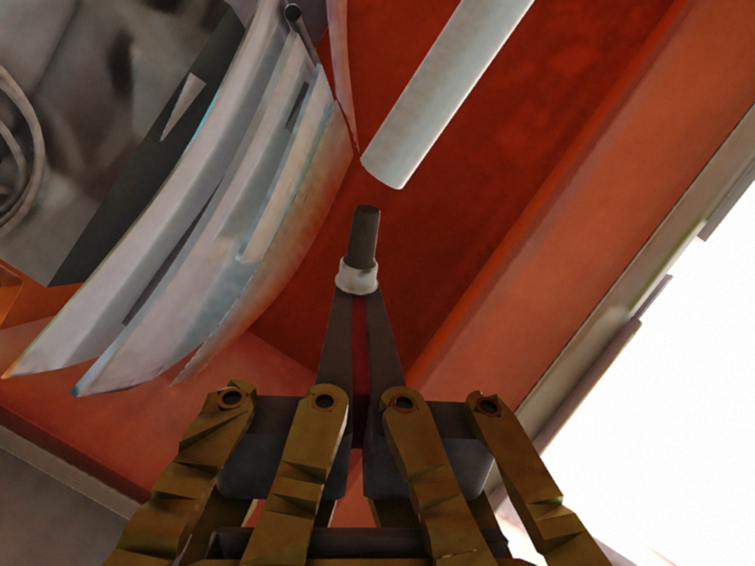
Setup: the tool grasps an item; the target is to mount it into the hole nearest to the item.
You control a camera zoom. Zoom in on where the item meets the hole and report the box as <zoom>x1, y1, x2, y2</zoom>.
<zoom>280, 120, 490, 330</zoom>
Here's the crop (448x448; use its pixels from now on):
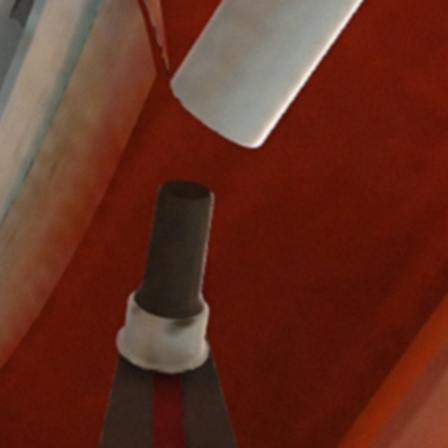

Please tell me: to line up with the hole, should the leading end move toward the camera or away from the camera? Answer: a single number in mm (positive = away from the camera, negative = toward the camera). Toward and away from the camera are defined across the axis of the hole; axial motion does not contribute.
-0.7

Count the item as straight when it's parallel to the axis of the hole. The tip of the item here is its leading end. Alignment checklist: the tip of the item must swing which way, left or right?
right

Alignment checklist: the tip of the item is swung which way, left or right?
left

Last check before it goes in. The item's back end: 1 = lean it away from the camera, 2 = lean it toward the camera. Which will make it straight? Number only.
2

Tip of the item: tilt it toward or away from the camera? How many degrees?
Away, 5°

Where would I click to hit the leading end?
(186, 189)

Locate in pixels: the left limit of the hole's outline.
(176, 86)

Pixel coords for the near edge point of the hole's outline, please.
(208, 124)

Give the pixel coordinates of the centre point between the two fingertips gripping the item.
(159, 395)

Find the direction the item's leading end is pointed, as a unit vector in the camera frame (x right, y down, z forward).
[0.15, -0.84, -0.53]

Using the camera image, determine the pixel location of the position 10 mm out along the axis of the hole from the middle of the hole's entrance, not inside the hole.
(177, 171)

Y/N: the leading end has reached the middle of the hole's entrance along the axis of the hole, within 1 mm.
No

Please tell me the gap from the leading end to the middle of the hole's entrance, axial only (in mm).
11.7

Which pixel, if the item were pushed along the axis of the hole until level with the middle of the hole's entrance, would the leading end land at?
(230, 123)

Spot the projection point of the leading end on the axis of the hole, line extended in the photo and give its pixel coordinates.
(171, 181)
